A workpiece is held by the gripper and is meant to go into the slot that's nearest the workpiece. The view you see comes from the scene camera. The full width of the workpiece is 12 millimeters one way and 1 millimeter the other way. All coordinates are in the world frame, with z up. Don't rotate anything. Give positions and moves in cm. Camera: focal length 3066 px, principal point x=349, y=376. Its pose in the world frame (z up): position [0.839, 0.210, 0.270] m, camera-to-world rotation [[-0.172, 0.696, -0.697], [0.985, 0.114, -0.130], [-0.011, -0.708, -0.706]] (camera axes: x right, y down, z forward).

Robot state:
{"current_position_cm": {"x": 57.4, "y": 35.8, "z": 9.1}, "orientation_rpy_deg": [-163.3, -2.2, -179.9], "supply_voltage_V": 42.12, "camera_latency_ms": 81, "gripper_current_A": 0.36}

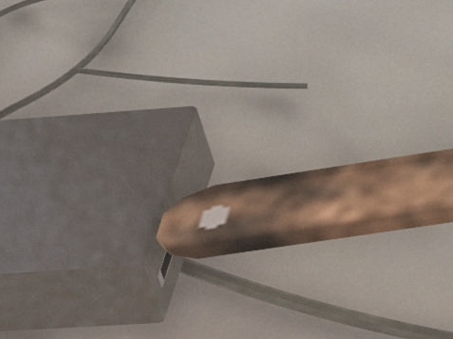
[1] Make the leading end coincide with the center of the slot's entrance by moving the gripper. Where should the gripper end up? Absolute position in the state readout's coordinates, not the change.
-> {"x": 56.8, "y": 35.8, "z": 8.3}
